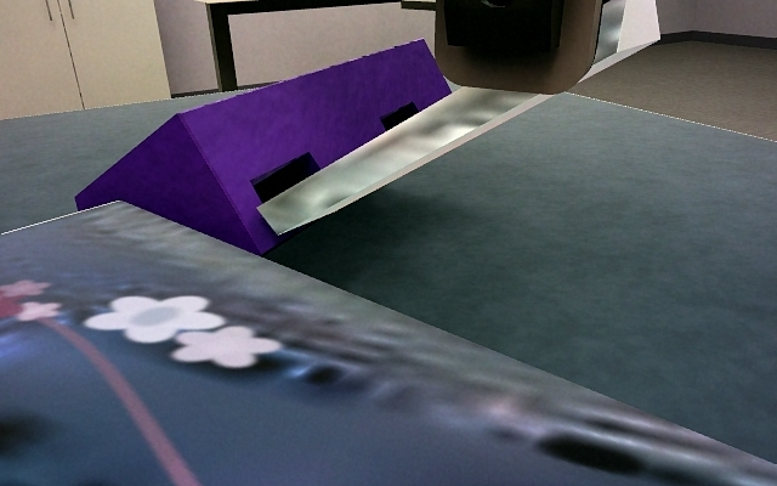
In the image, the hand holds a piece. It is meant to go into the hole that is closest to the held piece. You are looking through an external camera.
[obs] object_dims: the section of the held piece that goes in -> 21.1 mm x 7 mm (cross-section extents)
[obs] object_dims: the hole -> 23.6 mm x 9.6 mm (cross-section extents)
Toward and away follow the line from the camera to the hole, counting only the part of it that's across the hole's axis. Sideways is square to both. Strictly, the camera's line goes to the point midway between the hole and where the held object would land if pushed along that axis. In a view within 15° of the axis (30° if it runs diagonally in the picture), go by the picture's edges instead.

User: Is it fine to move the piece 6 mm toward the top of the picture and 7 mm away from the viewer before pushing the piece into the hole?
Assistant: No. Twist the piece 7 degrees anticlockwise, as seen from its rear end. Then make that move, and slide it straight in.
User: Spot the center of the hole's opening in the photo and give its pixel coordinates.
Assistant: (292, 183)
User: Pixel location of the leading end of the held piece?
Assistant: (292, 212)
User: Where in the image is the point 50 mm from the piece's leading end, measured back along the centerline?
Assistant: (480, 107)
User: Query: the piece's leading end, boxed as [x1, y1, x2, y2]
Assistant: [256, 190, 322, 236]
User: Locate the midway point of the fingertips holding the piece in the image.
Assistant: (538, 21)
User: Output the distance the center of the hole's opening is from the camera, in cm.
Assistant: 14.6 cm
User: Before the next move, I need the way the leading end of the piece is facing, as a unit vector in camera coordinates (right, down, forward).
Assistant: [-0.74, 0.34, 0.58]
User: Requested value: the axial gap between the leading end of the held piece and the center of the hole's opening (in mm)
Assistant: 2 mm
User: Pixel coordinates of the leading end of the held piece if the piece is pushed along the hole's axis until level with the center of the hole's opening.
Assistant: (287, 215)
